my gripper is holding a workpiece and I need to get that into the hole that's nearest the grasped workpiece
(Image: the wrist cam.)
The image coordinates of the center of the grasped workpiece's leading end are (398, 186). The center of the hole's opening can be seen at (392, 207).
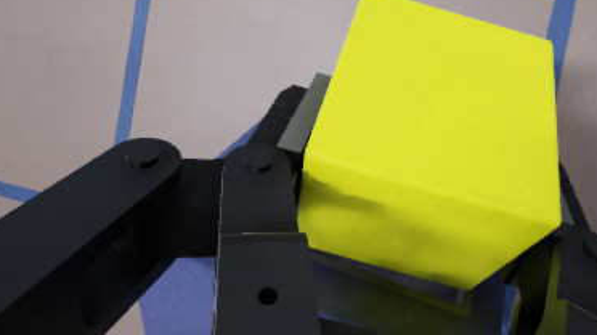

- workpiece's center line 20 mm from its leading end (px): (415, 153)
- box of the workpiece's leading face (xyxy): [293, 100, 481, 293]
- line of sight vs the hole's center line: 48°
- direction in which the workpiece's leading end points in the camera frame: [-0.18, 0.58, 0.79]
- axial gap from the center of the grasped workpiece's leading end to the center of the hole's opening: 13.2 mm
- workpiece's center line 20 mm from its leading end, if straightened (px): (408, 131)
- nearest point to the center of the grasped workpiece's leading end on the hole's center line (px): (398, 175)
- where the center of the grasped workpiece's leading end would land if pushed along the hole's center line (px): (392, 219)
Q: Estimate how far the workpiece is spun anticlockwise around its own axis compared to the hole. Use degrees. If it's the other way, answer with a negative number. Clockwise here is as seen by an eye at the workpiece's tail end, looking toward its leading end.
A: +11
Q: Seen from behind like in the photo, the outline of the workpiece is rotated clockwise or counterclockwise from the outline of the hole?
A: counterclockwise
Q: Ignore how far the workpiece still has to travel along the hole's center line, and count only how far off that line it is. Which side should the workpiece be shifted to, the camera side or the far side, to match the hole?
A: The far side, 5.5 mm.
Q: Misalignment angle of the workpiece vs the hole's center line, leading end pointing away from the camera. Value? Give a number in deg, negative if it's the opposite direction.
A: +23
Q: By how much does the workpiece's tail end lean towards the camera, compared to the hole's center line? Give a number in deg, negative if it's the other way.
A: +23
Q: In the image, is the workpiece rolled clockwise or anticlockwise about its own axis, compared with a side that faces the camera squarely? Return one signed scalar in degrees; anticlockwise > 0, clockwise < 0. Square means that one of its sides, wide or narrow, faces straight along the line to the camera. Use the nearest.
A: +14
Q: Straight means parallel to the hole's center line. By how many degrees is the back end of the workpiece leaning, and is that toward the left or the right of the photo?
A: 8°, toward the right.
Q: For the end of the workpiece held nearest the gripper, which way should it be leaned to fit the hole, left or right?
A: left
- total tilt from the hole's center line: 25°
